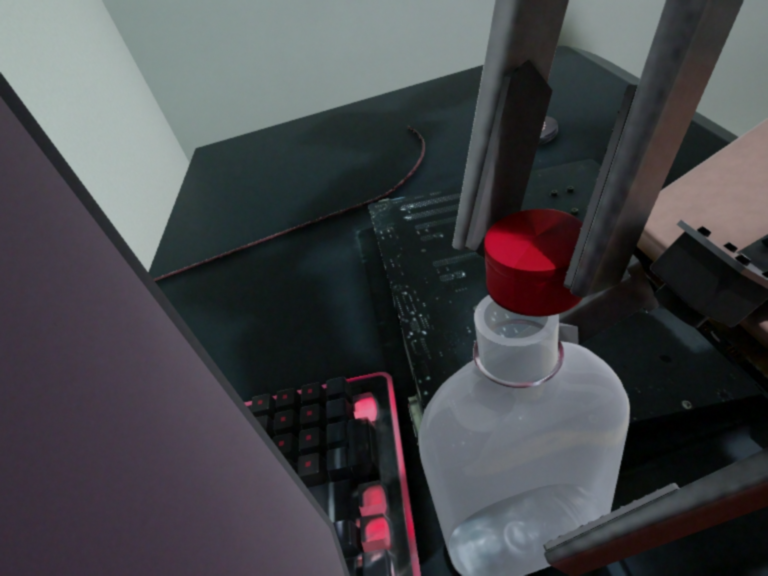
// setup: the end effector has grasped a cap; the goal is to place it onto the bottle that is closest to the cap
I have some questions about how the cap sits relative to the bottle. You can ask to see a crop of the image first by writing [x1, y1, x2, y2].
[460, 190, 670, 400]
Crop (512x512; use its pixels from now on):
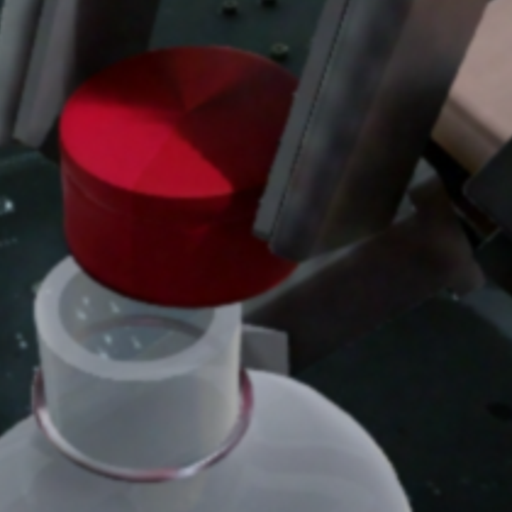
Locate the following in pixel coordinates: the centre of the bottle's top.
(135, 304)
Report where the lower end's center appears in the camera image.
(184, 223)
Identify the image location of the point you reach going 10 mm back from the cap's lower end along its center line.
(185, 163)
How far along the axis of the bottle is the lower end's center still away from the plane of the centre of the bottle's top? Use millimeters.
3.3 mm
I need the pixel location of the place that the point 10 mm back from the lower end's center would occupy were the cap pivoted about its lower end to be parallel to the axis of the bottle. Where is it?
(183, 163)
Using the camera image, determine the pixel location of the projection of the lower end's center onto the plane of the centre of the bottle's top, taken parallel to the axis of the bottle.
(184, 241)
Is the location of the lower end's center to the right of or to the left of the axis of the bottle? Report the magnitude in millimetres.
6.4 mm right
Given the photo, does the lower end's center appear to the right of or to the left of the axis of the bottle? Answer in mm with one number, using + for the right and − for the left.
6.4
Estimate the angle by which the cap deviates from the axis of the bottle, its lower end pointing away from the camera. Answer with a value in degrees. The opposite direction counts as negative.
1
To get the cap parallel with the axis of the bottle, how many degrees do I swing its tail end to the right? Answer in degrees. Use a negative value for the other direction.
-1
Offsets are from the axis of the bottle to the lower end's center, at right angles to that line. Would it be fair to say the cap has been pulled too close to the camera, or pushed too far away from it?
pushed
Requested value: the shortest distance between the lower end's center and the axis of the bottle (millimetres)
13.1
